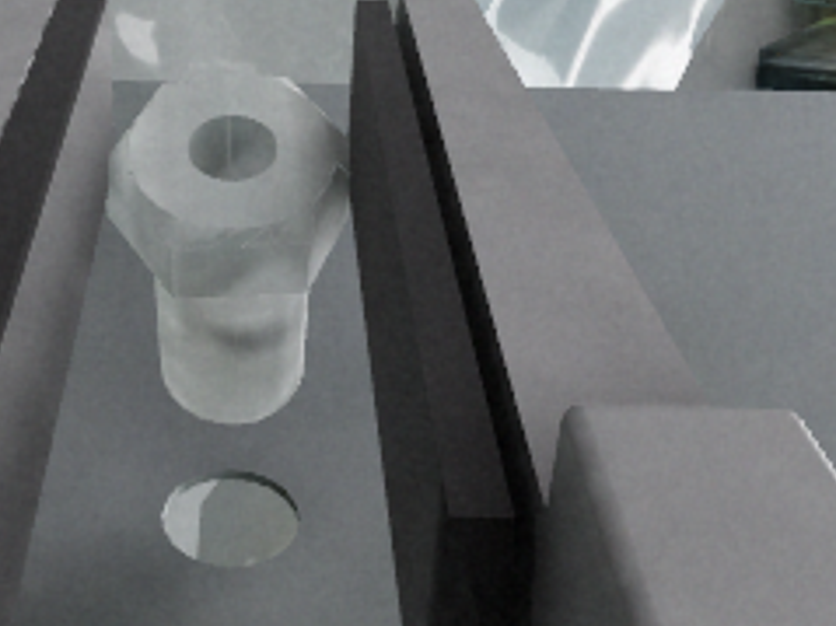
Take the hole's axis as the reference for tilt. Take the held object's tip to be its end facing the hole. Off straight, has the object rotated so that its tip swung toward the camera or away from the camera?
Away from the camera
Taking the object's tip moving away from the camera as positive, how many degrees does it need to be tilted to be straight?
-21°
